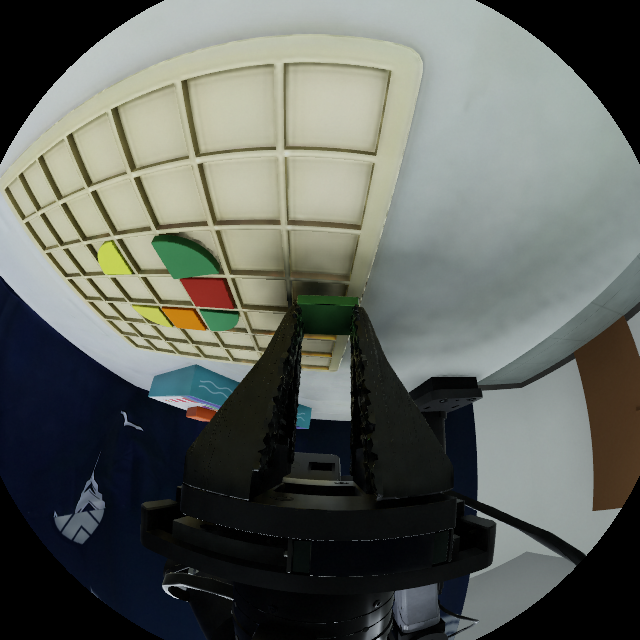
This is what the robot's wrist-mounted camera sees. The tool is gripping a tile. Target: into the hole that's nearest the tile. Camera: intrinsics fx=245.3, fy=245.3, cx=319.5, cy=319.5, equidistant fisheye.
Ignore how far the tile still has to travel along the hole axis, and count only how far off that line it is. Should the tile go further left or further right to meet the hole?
left
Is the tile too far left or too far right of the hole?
right
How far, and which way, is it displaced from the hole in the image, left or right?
4.7 mm right
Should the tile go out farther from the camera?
Yes
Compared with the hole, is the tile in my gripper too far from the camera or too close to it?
It's too close to the camera.
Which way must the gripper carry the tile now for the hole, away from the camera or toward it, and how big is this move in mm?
Away from the camera, 5.4 mm.
